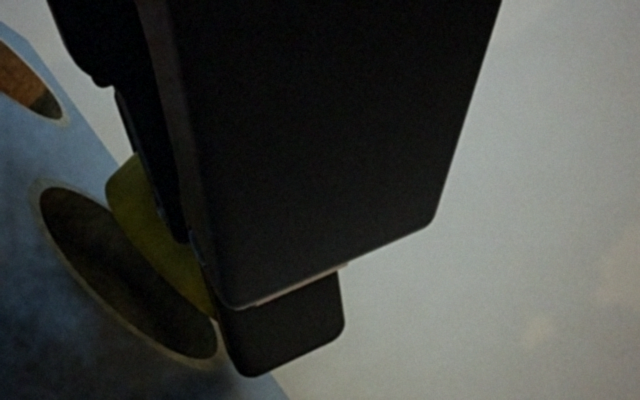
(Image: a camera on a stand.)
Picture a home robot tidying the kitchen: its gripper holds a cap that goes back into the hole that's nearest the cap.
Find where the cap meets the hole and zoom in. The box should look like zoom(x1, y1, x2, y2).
zoom(0, 40, 360, 400)
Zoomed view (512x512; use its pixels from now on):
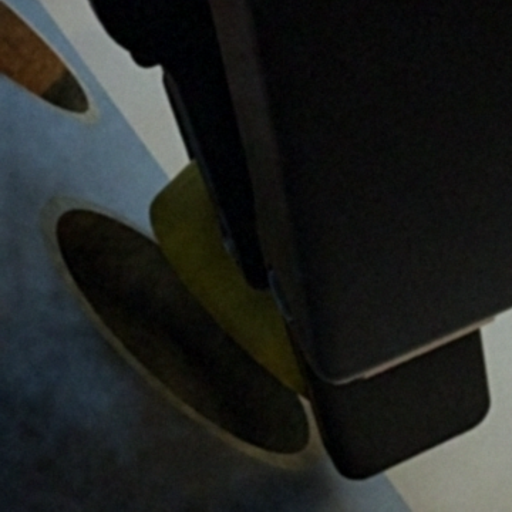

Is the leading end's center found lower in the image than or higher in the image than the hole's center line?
lower

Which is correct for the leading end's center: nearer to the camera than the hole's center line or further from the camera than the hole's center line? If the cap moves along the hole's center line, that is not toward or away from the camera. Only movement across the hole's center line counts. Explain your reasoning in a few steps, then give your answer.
Leading end at [259, 312], hole at [191, 327]
Gap along the axis ≈ 5.8 mm
Pushed straight in, it lands at [230, 341]
Its miss has a component of 17.3 px further from the camera
Scale that way ≈ 2.23 px/mm
Offset = 17.3 / 2.23 = 7.8 mm
So: further

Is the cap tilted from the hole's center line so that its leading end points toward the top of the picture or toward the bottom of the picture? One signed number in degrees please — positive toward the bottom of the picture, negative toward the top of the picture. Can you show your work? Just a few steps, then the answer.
Leading end at [259, 312]
10 mm back along its center line: [312, 262]
If it were straight, that would be at [311, 262]
The difference has a component of 0.6 px toward the bottom of the picture
At about 7.31 px/mm, that's 0.6 / 7.31 = 0.1 mm
Its rear end leans asin(0.1 / 10) = 1° that way, so its leading end points toward the top of the picture
So: -1
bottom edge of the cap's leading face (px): [365, 419]
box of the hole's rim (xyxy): [56, 209, 309, 454]
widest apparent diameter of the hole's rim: 336 px
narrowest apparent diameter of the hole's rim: 104 px
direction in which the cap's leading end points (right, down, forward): [-0.73, 0.69, 0.04]
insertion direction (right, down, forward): [-0.72, 0.69, 0.04]
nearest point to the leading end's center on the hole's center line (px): [222, 297]
